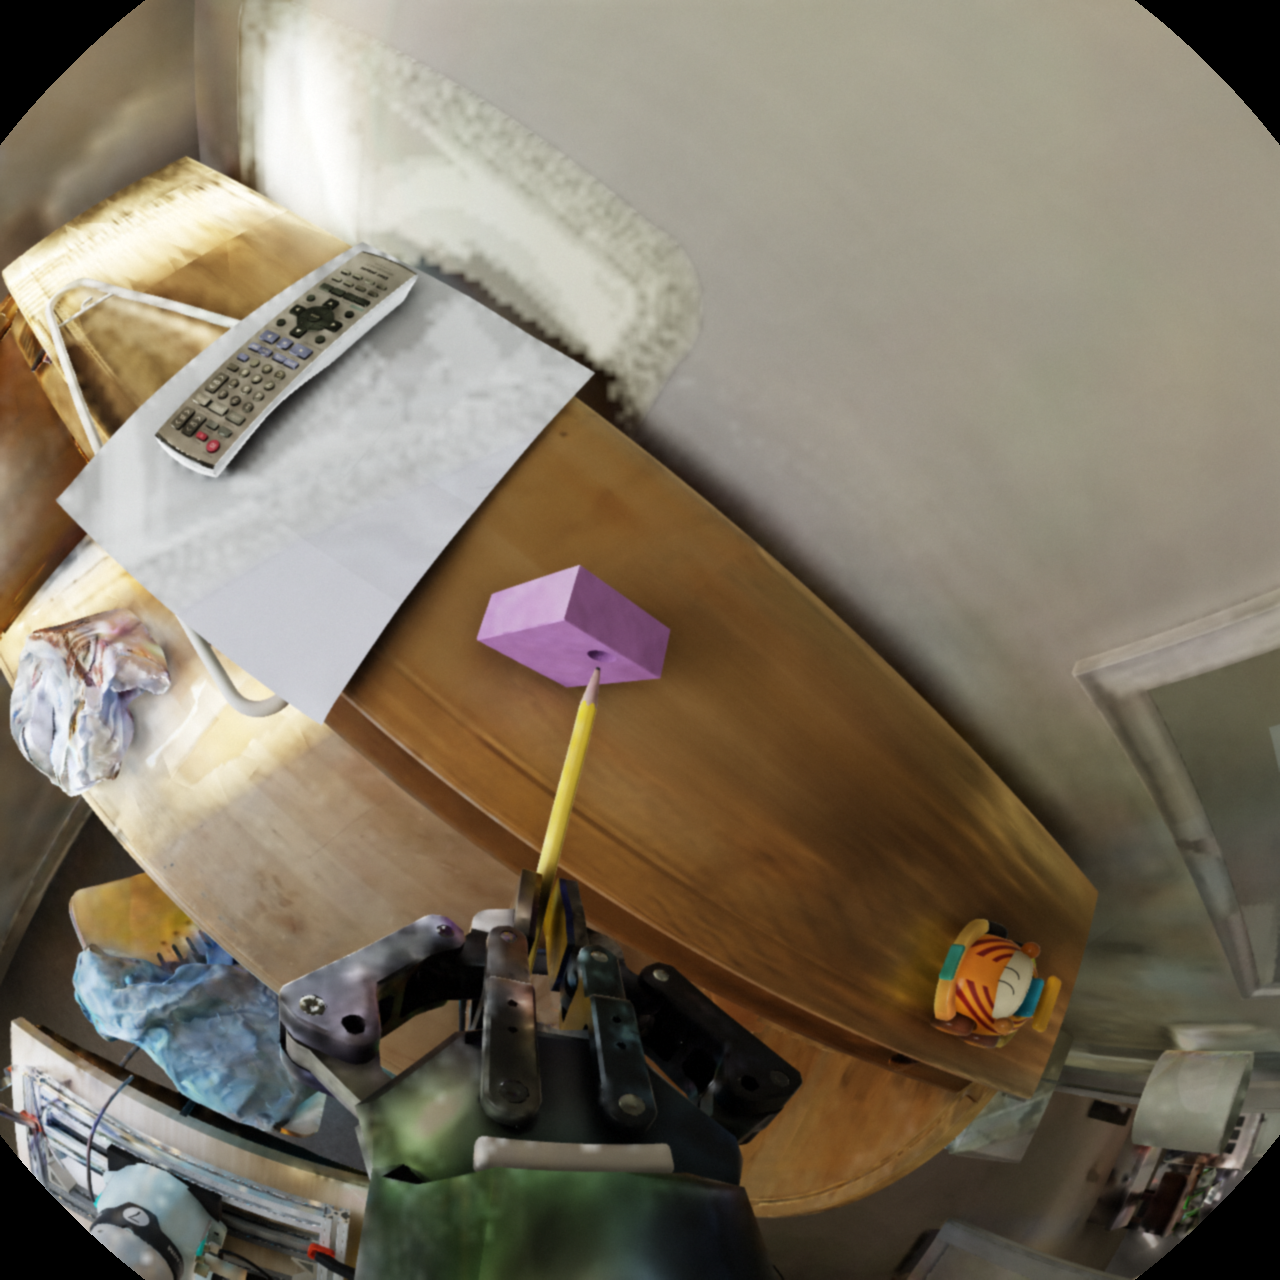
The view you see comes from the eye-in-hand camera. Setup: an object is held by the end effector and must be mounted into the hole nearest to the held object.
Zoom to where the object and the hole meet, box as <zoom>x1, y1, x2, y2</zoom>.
<zoom>540, 630, 650, 740</zoom>
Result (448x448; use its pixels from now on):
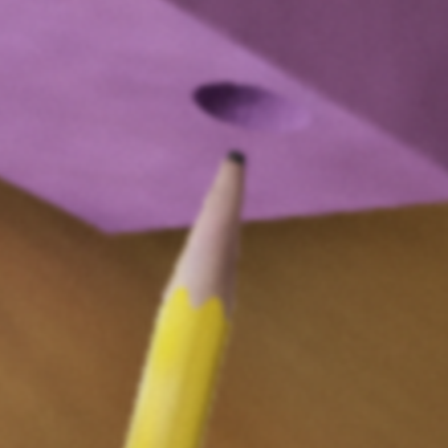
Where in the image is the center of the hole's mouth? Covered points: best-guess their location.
(251, 108)
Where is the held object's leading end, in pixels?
(238, 151)
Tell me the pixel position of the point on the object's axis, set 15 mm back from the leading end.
(199, 293)
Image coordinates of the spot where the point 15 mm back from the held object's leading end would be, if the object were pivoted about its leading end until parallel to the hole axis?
(202, 293)
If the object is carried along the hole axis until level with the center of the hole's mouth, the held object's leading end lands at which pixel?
(251, 99)
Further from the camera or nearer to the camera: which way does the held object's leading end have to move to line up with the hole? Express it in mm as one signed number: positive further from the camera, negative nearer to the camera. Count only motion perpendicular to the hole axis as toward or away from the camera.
2.4
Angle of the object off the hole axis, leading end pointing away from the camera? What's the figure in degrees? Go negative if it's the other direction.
-1
